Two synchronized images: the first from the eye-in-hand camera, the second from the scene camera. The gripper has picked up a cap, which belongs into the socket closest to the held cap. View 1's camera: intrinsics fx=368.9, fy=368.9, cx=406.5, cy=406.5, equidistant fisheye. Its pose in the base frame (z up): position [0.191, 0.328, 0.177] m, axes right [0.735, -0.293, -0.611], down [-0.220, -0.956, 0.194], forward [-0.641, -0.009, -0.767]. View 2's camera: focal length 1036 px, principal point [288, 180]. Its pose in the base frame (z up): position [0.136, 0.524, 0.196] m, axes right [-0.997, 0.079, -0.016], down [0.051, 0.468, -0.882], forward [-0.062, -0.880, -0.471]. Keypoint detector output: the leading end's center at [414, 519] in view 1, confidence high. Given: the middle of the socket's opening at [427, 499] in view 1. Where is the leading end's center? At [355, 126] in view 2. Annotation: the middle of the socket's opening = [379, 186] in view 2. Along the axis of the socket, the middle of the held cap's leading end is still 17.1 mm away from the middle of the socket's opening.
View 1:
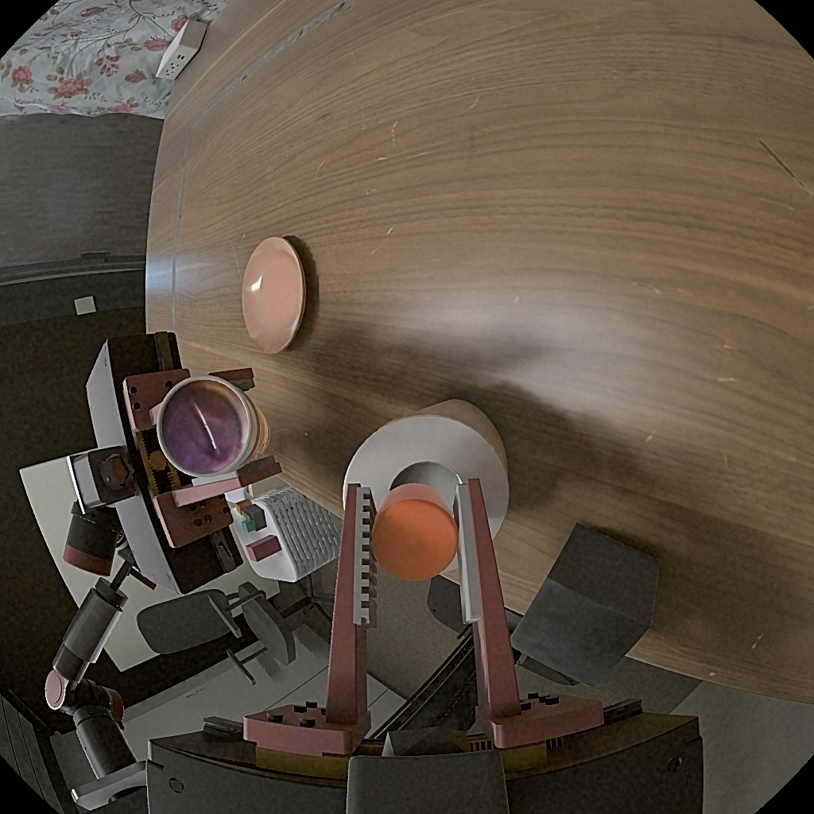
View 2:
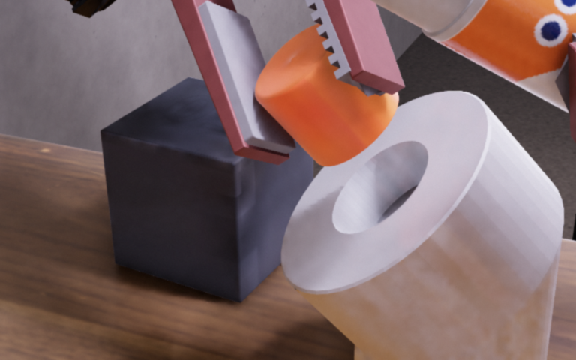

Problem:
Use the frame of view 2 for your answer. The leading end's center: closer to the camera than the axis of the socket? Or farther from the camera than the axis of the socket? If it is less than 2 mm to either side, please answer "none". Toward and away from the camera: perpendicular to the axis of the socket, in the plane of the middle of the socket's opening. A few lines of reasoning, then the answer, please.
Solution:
View 2: leading end at [355, 126], socket at [379, 186]
View 1: leading end at [414, 519], socket at [427, 499]
Let g be the gap along the axis, d the offset away from view 2's camera, and s the offset to the right in view 2
s ≈ 6.4 mm
In view 2 it looks 15.2 mm out along the axis: 0.89 g + 0.46 d - 0.01 s = 15.2
In view 1 it looks 6.2 mm out along the axis: 0.26 g + 0.93 d + 0.27 s = 6.2
Solving: g = 17.1 mm, d = 0.0 mm
So: none

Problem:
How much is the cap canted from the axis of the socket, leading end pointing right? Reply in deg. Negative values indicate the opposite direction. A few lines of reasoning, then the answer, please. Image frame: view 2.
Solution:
Leading end at [355, 126]
20 mm back along its center line: [305, 72]
If it were straight, that would be at [305, 72]
The difference has a component of 0.0 px left
At about 4.07 px/mm, that's 0.0 / 4.07 = 0.0 mm
Its tail end leans asin(0.0 / 20) = 0° that way
So: 0

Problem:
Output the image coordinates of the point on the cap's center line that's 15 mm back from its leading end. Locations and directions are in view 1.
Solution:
[414, 532]

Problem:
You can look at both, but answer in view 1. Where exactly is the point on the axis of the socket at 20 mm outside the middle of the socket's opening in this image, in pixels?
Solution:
[430, 513]

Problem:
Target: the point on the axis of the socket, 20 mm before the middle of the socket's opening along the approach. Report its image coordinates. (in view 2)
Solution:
[330, 135]

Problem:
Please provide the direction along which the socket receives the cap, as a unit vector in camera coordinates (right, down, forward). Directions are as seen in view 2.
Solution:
[0.65, 0.64, 0.40]

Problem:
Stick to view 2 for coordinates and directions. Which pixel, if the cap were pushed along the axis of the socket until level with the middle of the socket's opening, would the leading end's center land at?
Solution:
[396, 169]

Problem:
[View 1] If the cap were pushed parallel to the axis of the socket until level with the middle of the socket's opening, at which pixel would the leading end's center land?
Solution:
[413, 506]
